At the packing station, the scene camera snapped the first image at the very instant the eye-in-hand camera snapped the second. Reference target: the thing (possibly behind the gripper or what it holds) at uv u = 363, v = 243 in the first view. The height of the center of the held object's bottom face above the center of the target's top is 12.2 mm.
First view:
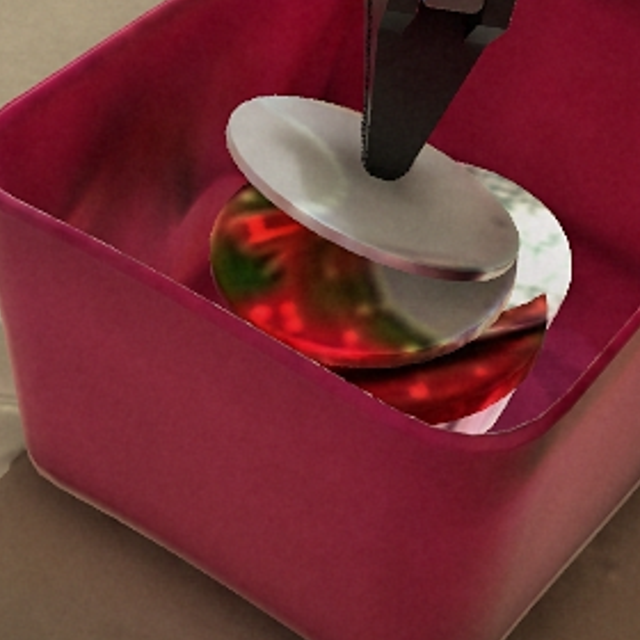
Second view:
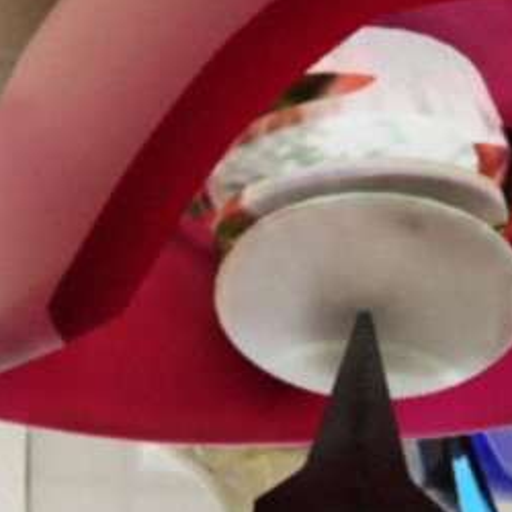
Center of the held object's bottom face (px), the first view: (371, 189)
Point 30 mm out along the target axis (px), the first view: (371, 103)
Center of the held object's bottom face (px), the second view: (371, 311)
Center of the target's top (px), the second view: (362, 247)
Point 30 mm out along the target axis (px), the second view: (378, 415)
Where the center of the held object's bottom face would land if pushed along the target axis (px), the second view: (364, 246)
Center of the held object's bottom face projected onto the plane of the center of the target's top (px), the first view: (368, 244)
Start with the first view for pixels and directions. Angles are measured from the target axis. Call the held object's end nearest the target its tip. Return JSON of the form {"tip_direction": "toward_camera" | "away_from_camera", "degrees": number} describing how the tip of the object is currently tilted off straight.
{"tip_direction": "toward_camera", "degrees": 15}
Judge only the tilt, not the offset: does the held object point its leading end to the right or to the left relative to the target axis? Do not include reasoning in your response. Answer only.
Left
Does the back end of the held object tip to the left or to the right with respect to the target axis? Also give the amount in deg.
Right, 21 deg
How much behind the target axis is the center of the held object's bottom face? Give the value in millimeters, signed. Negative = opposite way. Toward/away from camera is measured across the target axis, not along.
-0.3
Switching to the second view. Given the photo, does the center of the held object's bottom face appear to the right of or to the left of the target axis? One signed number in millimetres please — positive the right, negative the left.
0.5
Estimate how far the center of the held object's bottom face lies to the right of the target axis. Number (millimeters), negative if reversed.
0.5
